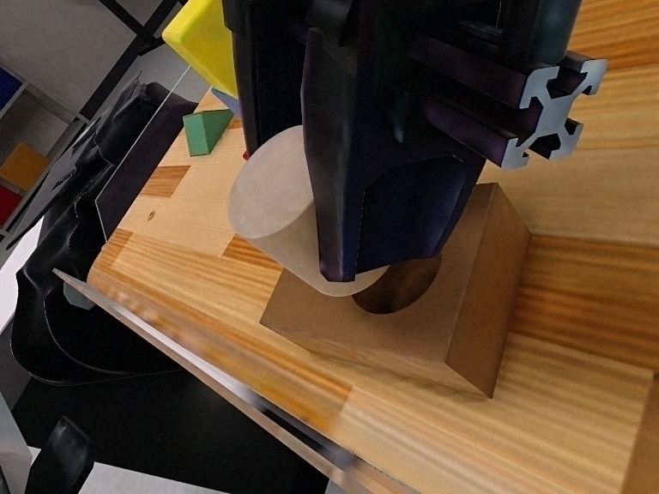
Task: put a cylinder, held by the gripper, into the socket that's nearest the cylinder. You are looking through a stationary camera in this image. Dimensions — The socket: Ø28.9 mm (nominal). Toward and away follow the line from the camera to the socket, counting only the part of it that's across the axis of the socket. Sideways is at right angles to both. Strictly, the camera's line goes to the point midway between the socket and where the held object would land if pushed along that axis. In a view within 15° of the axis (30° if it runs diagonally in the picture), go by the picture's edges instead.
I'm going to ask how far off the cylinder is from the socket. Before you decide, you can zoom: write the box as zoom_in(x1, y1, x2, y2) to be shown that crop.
zoom_in(220, 140, 500, 420)
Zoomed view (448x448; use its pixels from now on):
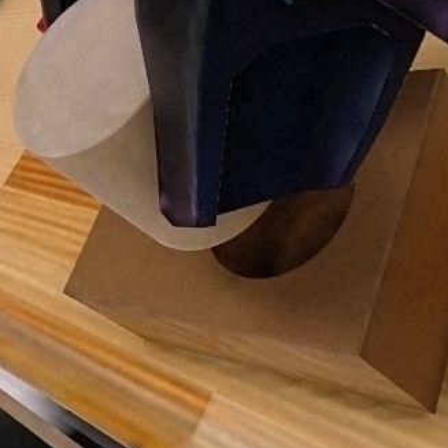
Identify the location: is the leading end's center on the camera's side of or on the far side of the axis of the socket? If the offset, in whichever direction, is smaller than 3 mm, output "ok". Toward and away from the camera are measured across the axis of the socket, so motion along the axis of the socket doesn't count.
ok
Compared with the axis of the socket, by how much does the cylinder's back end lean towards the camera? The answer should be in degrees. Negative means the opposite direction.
5
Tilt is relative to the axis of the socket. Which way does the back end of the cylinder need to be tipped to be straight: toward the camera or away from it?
The back end needs to be tipped away from the camera.
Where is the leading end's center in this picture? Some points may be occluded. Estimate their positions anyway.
(210, 168)
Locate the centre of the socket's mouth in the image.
(276, 199)
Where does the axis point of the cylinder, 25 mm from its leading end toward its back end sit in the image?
(113, 81)
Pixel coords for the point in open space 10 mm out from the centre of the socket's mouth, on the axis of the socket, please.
(243, 170)
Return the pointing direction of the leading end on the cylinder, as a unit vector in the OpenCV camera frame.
[0.56, 0.46, 0.69]
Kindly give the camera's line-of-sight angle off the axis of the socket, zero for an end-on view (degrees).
45°
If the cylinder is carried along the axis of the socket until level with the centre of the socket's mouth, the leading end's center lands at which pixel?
(261, 213)
